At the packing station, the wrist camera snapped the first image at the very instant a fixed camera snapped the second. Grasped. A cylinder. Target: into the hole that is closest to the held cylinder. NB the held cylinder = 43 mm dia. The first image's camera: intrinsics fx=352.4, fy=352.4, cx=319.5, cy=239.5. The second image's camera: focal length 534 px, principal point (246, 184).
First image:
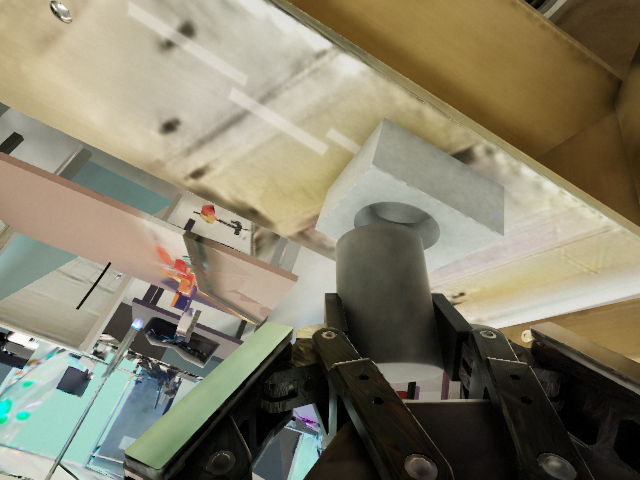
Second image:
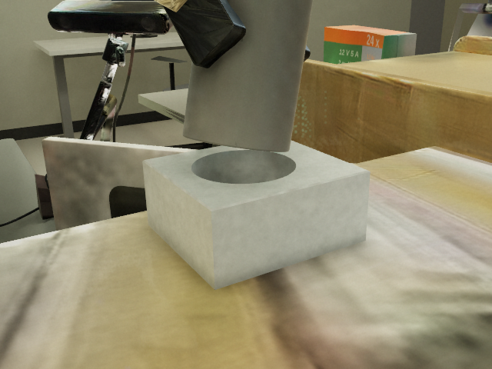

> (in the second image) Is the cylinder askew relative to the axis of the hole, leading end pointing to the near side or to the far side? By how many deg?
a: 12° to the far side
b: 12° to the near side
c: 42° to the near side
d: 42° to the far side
b

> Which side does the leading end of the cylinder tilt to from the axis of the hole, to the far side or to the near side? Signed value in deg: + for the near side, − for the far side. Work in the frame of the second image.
12

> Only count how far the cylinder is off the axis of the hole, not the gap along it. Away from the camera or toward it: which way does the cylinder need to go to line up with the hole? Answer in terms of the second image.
away

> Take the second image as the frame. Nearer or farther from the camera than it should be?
nearer

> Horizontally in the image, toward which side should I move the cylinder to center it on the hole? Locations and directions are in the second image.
The right.

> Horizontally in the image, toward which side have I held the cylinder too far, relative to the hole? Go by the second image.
The left.

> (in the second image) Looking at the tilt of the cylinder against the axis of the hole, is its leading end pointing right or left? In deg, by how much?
10° left

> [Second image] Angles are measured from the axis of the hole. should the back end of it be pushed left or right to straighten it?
left
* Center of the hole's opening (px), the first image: (395, 229)
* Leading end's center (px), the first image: (378, 246)
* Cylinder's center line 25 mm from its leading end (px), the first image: (382, 292)
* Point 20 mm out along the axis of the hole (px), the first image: (388, 262)
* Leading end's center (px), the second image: (235, 143)
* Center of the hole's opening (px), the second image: (243, 165)
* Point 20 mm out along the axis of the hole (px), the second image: (242, 118)
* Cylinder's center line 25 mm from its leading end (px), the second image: (245, 80)
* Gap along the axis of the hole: 11 mm
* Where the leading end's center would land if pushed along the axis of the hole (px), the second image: (236, 170)
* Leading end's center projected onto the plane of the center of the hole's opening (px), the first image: (382, 228)
